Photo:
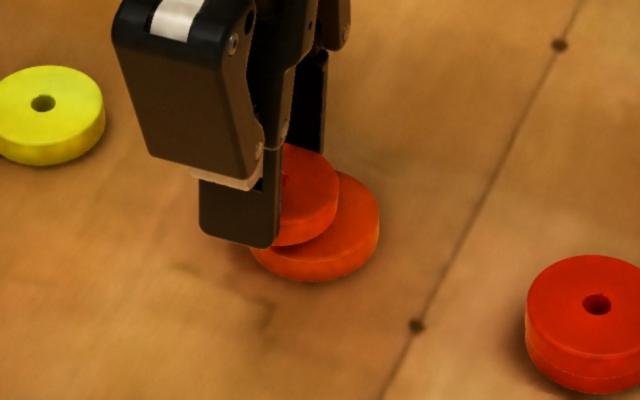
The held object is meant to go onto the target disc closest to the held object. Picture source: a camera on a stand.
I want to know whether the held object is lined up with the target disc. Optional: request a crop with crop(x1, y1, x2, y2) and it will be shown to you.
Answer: crop(80, 50, 430, 400)
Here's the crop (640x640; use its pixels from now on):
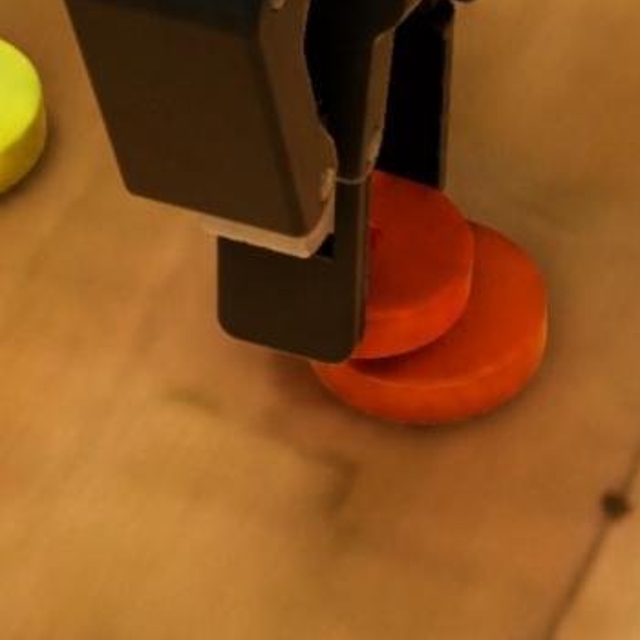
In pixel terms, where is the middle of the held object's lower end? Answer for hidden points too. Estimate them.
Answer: [351, 281]
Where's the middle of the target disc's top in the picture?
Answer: [424, 296]
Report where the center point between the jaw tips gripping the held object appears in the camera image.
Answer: [335, 269]
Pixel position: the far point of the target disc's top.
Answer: [421, 211]
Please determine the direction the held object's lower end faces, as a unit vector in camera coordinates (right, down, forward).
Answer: [-0.09, 0.76, 0.65]
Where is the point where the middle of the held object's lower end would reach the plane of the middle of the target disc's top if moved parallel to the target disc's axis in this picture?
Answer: [352, 304]
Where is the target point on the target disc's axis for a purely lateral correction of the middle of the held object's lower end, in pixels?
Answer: [424, 273]
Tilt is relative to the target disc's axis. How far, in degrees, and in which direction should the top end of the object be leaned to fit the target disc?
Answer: 6° to the left
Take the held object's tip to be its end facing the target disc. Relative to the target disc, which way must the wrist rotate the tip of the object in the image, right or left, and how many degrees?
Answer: Right, 6 degrees
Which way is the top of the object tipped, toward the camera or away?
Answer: away
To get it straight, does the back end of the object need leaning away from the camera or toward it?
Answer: Toward the camera
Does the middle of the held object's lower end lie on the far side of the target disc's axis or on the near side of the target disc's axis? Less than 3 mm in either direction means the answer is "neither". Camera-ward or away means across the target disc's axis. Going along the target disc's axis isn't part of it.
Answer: neither
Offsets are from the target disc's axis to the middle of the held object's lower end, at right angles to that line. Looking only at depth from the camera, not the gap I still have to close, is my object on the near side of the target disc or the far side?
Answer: It's on the near side.
